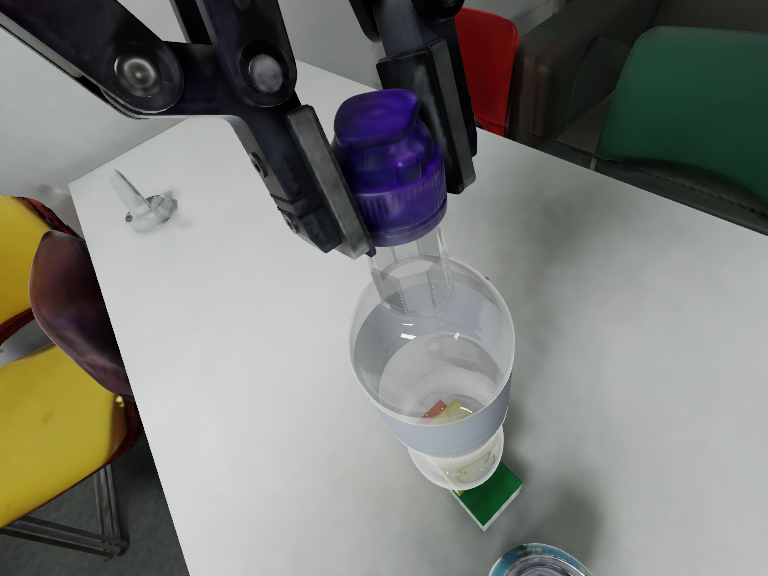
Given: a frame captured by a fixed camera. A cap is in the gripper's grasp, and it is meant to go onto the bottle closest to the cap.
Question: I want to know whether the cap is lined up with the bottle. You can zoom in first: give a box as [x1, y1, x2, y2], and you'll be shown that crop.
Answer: [280, 30, 580, 330]
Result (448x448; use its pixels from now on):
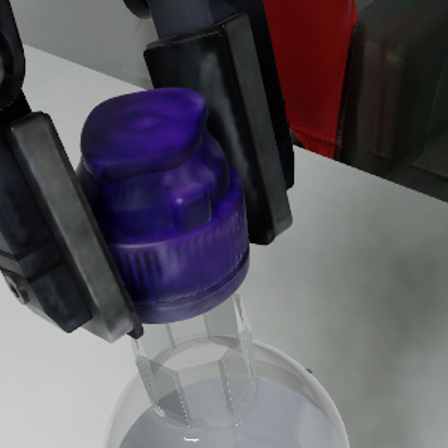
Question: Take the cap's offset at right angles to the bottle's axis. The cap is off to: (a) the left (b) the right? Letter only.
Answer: a
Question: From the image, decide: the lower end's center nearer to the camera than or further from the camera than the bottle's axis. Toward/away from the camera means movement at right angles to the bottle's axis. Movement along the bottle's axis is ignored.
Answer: further
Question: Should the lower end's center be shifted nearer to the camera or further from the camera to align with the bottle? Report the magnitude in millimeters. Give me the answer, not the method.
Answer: 2.3 mm nearer
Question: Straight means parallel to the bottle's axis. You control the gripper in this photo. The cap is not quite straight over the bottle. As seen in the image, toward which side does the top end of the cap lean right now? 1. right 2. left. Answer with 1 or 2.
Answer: 1
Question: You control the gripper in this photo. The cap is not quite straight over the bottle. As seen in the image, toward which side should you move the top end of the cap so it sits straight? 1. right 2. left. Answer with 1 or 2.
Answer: 2
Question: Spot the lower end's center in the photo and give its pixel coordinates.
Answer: (166, 267)
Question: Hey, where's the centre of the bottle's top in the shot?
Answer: (187, 325)
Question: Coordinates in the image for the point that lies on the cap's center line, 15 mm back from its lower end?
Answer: (152, 198)
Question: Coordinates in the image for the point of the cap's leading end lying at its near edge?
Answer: (180, 322)
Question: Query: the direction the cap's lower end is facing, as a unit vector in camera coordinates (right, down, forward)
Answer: [0.17, 0.64, 0.75]
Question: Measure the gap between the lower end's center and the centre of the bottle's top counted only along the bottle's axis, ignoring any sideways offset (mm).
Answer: 14.9
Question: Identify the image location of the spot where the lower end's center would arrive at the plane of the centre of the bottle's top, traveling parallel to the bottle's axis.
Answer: (180, 319)
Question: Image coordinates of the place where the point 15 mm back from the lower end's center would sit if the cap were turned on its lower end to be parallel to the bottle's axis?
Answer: (148, 201)
